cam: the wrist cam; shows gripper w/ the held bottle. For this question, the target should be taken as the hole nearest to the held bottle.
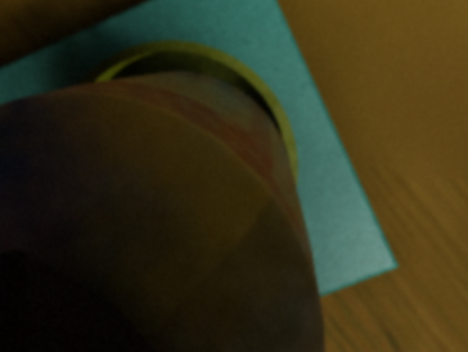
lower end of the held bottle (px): (180, 180)
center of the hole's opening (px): (170, 164)
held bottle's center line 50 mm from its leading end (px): (158, 213)
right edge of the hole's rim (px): (287, 167)
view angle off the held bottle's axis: 11°
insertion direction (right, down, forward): [0.17, 0.01, 0.98]
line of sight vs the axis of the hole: 11°
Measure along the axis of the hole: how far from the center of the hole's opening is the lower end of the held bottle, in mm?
Hard to tell when looking along the axis: probably 0 to 24 mm. A side view would settle it.
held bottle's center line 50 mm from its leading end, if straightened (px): (159, 216)
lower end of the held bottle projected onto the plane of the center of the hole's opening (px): (181, 177)
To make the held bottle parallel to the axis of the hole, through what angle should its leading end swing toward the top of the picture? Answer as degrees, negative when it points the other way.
1
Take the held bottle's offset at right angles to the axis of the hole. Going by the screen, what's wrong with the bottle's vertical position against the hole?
It's low
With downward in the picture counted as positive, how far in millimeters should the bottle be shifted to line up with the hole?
-3.9 mm
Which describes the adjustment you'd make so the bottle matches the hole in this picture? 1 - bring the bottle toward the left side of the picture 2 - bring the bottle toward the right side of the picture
1
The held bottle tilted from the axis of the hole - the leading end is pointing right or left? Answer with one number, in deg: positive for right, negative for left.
0
